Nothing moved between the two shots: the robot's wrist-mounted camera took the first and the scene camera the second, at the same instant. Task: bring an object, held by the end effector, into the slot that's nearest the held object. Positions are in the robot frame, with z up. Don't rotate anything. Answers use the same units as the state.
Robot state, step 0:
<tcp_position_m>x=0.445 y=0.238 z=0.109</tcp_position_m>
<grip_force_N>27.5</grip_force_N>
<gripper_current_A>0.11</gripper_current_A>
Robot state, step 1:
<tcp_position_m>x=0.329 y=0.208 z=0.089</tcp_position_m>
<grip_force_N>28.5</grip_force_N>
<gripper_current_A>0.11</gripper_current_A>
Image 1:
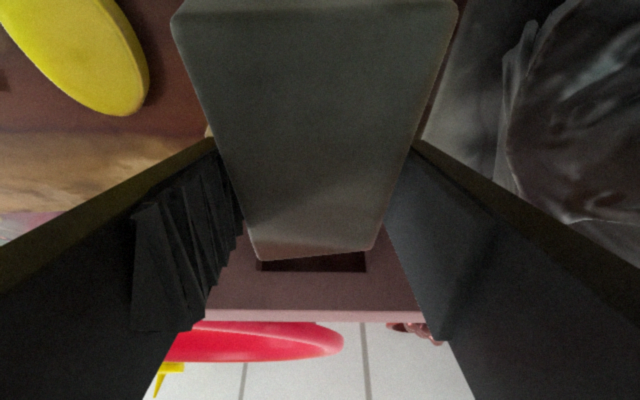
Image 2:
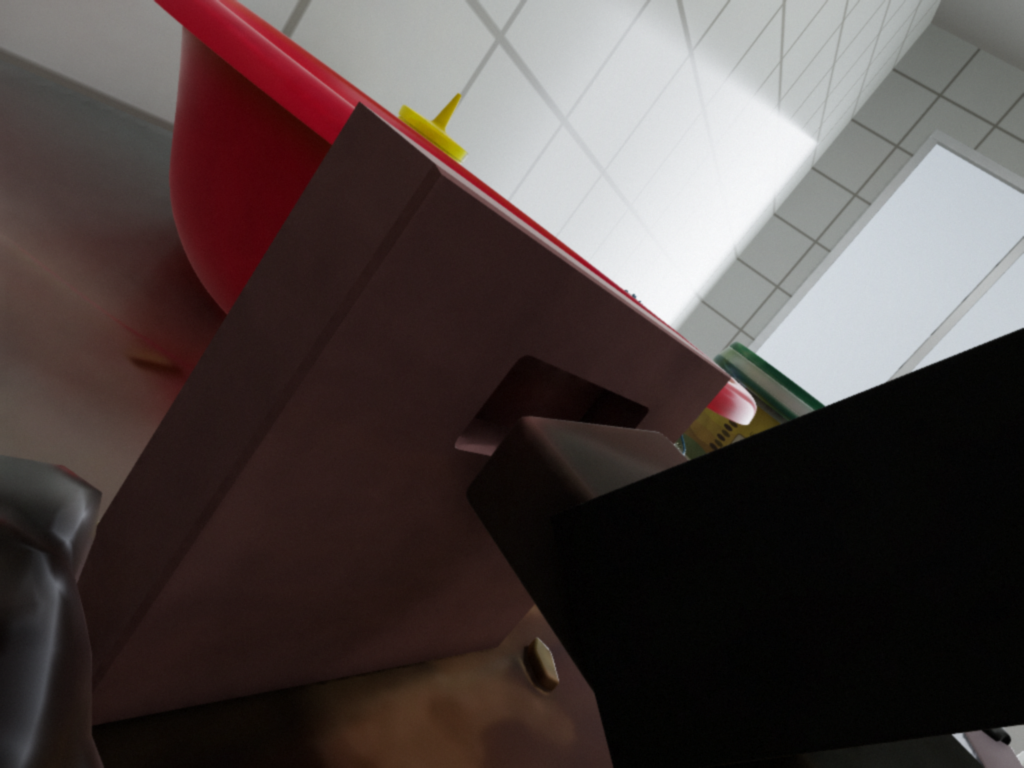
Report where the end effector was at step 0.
x=0.445 y=0.238 z=0.109
